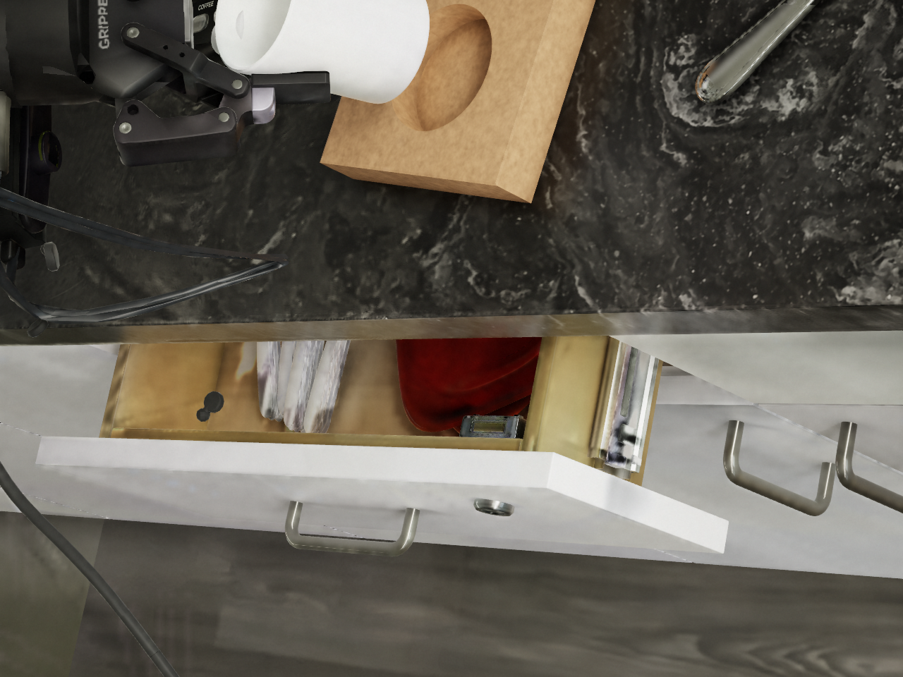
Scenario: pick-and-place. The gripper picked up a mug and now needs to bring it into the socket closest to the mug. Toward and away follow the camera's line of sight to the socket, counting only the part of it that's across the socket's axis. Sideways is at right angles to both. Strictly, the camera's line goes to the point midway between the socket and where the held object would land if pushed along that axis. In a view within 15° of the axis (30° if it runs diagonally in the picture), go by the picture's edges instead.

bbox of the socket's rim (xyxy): [390, 4, 491, 130]
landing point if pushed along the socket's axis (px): x=439, y=69
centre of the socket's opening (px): x=440, y=67
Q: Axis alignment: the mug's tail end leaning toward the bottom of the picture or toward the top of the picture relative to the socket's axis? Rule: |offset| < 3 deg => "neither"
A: down
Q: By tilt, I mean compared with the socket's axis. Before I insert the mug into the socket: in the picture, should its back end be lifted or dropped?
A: Lifted
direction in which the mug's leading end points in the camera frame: [0.78, 0.17, 0.60]
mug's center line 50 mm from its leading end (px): x=312, y=17
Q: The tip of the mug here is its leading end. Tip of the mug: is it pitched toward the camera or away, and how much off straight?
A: Toward, 5.2°
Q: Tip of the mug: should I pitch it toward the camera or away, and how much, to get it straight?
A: Away, 5.2°
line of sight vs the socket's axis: 49.7 deg
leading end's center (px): x=393, y=43
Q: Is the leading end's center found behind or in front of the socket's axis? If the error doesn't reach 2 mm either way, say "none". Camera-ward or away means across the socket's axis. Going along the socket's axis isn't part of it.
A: none
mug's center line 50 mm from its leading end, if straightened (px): x=323, y=4
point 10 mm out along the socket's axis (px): x=427, y=60
